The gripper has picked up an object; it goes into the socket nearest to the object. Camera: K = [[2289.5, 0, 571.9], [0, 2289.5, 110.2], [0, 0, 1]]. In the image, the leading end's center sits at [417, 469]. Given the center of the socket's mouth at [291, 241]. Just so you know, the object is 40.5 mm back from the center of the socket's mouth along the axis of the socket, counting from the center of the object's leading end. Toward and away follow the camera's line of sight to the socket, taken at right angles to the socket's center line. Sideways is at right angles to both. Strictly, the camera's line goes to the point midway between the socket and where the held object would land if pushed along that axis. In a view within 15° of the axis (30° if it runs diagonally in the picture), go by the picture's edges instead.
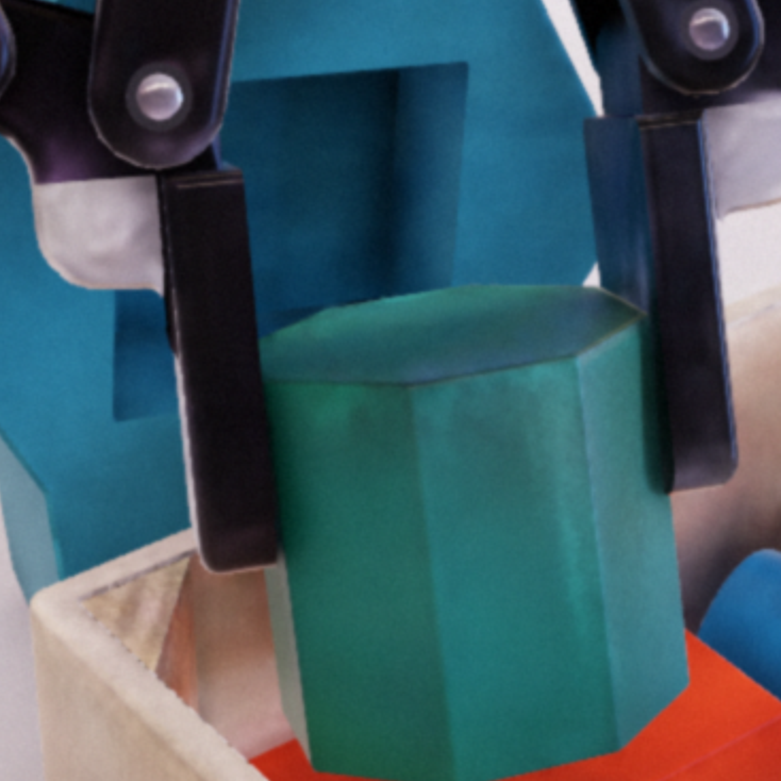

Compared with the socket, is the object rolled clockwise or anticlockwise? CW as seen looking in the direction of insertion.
anticlockwise

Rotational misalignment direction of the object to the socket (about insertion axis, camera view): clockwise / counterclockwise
counterclockwise

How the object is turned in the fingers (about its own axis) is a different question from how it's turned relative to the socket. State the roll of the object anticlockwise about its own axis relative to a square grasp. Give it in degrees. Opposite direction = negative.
1

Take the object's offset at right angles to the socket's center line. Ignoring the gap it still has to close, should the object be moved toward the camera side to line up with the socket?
Yes

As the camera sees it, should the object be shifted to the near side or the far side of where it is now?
the near side

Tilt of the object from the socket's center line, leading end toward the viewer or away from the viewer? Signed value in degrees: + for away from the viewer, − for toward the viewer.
19

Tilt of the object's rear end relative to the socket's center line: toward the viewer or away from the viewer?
toward
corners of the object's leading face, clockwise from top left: [309, 310], [481, 280], [520, 622], [352, 658]
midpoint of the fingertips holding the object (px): [470, 525]
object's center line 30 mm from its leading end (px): [491, 547]
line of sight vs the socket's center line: 33°
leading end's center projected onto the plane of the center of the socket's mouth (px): [296, 300]
